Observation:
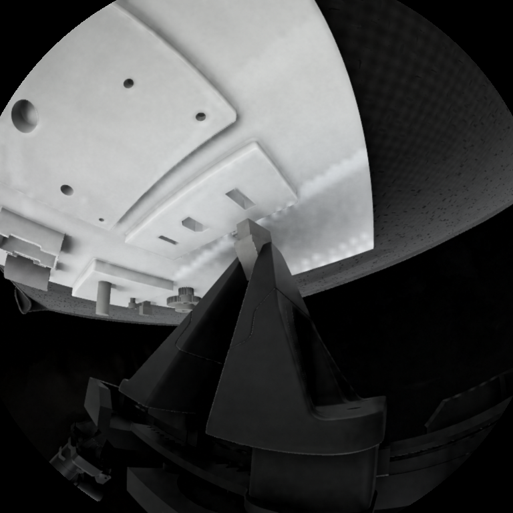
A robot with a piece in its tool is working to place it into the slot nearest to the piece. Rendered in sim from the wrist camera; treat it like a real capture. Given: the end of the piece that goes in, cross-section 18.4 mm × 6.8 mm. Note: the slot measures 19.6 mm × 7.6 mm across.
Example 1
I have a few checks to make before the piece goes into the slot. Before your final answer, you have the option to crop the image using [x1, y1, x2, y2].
[180, 150, 310, 280]
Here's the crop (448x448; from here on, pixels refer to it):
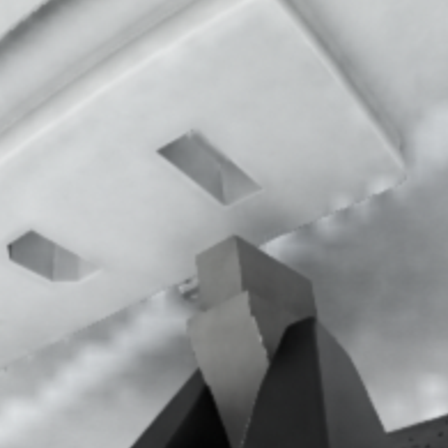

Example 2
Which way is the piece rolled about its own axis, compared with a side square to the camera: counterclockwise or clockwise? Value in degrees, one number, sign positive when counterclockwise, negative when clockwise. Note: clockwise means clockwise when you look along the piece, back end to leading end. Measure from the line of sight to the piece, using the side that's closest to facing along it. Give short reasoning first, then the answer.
Across its leading end, its midline runs from (237, 278) to (275, 259)
Square to the camera, that would run from (232, 272) to (280, 265)
So it's rolled about 32° counterclockwise
So: 32

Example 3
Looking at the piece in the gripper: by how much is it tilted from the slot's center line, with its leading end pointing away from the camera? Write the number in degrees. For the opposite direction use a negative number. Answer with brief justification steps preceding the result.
If it were straight, the piece would be seen about 58° from end-on
It's seen about 60° from end-on
Its back end leans 60 - 58 = 2° away from the camera, so its leading end points toward the camera
So: -2

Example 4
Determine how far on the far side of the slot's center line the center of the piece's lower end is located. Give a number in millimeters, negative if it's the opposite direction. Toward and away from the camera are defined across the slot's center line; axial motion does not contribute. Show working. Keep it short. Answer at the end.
Leading end at (256, 268), slot at (211, 171)
Gap along the axis ≈ 21.7 mm
Pushed straight in, it lands at (238, 152)
Its miss has a component of 15.2 px toward the camera
Scale that way ≈ 4.07 px/mm
Offset = 15.2 / 4.07 = 3.7 mm
So: -3.7

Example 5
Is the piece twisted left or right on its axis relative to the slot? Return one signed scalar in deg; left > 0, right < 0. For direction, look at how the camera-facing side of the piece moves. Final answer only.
5

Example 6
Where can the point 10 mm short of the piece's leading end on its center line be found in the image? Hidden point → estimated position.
(266, 333)

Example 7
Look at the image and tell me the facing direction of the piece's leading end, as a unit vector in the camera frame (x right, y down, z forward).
[-0.14, -0.92, 0.38]

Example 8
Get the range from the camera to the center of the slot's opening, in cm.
11.3 cm

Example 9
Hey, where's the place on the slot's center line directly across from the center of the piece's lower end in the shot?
(225, 286)

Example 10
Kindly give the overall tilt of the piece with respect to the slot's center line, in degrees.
1°
